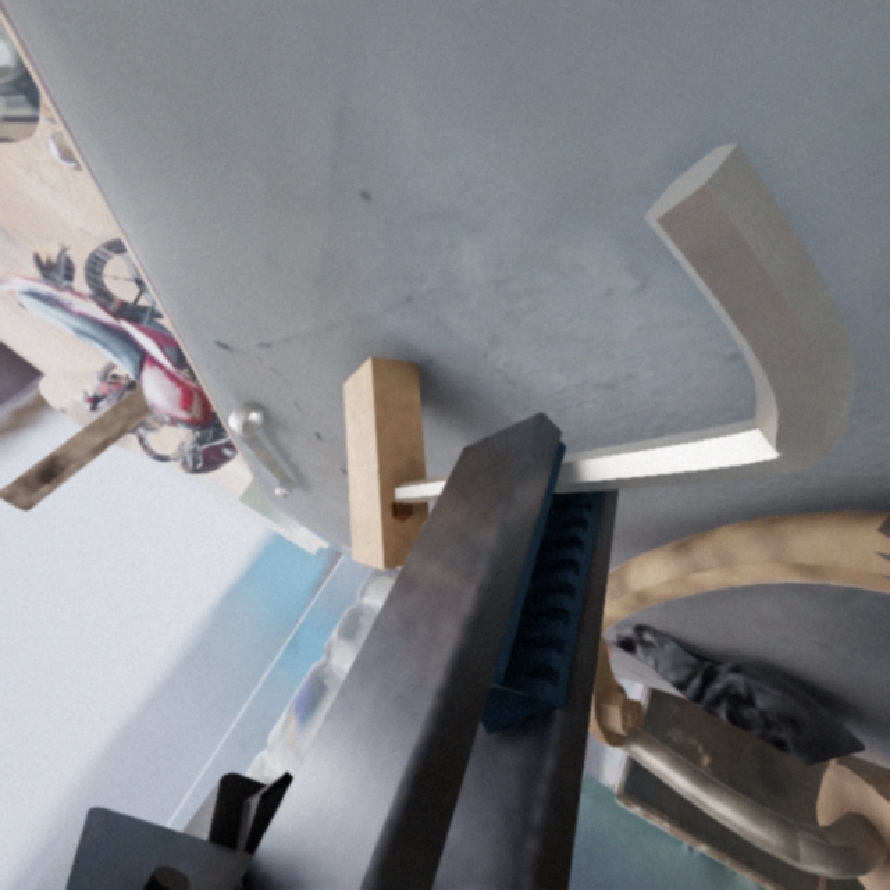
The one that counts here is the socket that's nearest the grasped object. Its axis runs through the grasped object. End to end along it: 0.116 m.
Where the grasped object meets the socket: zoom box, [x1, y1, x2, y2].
[360, 420, 500, 560]
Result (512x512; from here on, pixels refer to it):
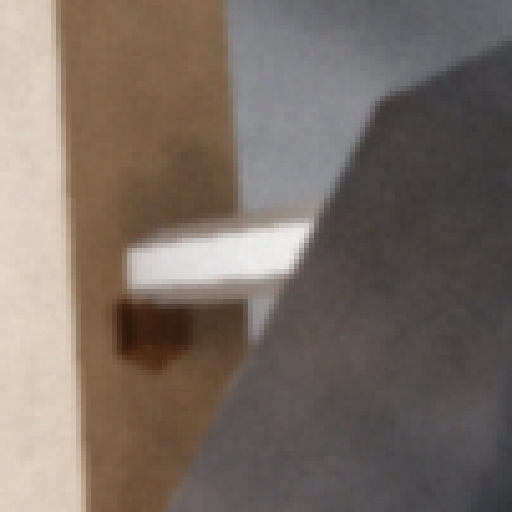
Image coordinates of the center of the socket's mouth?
(153, 326)
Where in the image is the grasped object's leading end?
(157, 267)
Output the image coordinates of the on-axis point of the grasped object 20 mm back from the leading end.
(255, 253)
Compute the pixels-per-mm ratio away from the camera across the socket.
9.4
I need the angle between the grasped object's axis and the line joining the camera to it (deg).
24 degrees
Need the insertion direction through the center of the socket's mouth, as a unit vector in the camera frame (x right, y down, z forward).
[-0.51, 0.15, 0.85]
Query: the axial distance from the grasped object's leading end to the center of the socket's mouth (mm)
3.3 mm
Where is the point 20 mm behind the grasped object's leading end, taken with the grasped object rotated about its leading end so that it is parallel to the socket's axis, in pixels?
(256, 256)
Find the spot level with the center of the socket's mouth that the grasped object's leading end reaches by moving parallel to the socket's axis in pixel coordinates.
(143, 269)
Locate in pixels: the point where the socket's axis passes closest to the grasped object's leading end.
(168, 325)
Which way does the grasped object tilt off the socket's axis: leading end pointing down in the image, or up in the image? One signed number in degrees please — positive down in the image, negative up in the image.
+1
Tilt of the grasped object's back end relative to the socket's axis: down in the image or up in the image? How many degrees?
Up, 1 degree
